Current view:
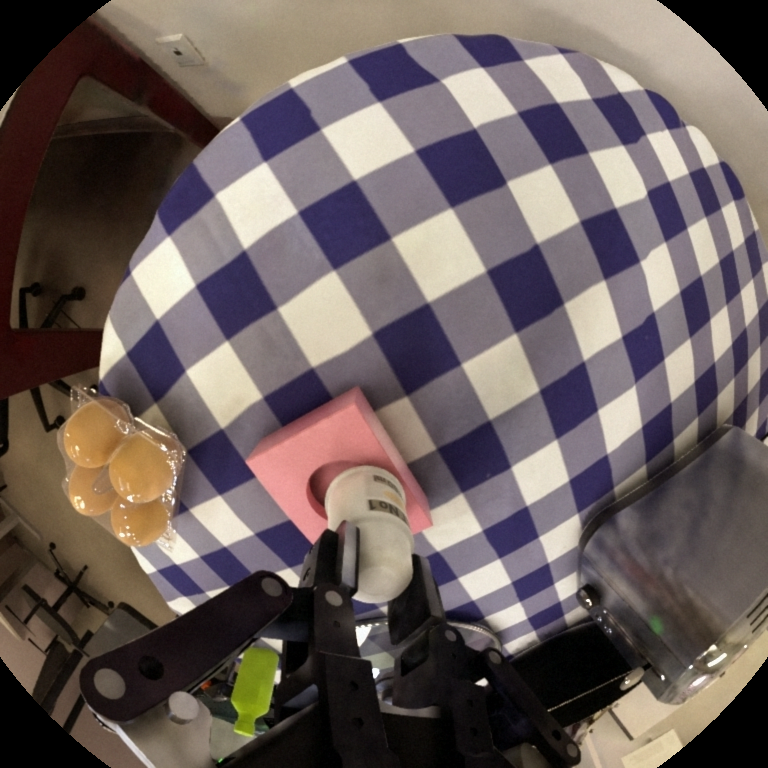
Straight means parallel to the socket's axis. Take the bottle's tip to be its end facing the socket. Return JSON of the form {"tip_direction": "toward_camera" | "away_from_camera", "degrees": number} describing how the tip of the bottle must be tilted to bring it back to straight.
{"tip_direction": "toward_camera", "degrees": 11}
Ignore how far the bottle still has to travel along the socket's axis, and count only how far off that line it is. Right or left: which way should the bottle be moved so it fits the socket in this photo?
left
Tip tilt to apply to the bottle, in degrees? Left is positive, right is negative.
-4°
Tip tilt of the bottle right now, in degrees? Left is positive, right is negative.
+4°
